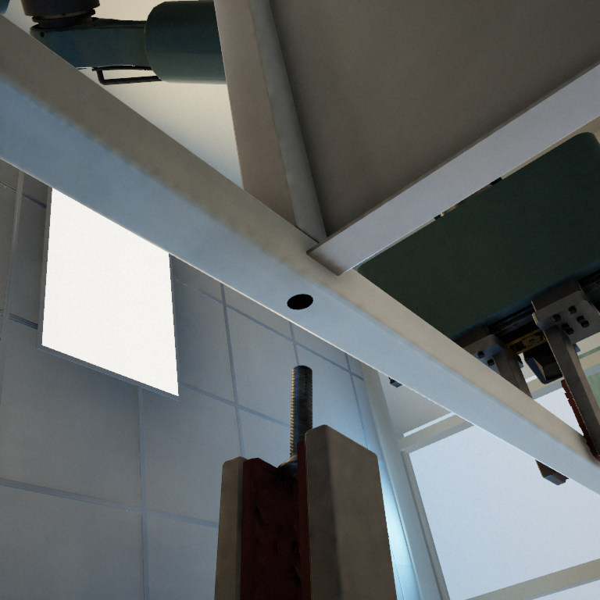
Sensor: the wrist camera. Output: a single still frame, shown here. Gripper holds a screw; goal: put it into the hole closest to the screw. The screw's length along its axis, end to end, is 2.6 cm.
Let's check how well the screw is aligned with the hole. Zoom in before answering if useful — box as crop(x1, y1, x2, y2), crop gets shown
crop(190, 220, 420, 450)
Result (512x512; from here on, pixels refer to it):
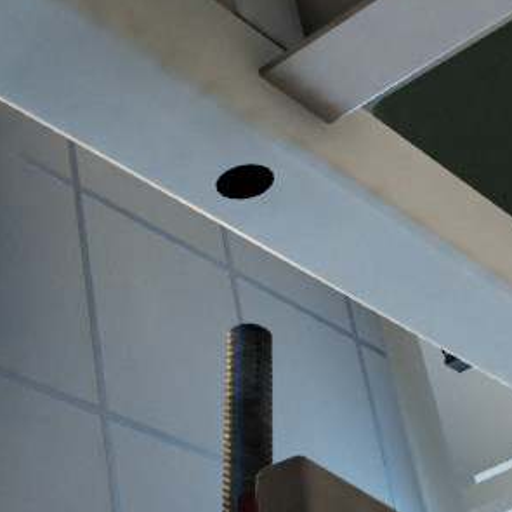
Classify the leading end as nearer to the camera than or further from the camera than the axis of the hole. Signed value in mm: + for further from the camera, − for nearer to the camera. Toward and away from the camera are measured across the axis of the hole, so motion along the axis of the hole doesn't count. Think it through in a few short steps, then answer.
Leading end at (248, 332), hole at (245, 181)
Gap along the axis ≈ 17.4 mm
Pushed straight in, it lands at (223, 194)
Its miss has a component of 8.8 px further from the camera
Scale that way ≈ 5.34 px/mm
Offset = 8.8 / 5.34 = 1.6 mm
So: +1.6
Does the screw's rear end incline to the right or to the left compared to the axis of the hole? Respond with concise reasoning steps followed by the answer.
Leading end at (248, 332)
10 mm back along its center line: (248, 417)
If it were straight, that would be at (265, 420)
The difference has a component of 15.9 px to the left
At about 10.2 px/mm, that's 15.9 / 10.2 = 1.6 mm
Its rear end leans asin(1.6 / 10) = 9° that way, so its leading end points to the right
So: Left
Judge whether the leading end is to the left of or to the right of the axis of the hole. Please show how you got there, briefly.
Leading end at (248, 332), hole at (245, 181)
Gap along the axis ≈ 17.4 mm
Pushed straight in, it lands at (223, 194)
Its miss has a component of 23.7 px to the left
Scale that way ≈ 9.21 px/mm
Offset = 23.7 / 9.21 = 2.6 mm
So: Left
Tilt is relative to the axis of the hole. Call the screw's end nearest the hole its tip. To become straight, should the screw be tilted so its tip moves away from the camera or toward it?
It should be tilted so its tip moves toward the camera.
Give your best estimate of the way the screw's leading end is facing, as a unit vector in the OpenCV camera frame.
[0.01, -0.76, 0.65]
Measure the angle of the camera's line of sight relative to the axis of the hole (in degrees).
55
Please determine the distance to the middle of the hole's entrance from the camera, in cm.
16.1 cm
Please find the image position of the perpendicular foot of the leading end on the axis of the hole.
(272, 319)
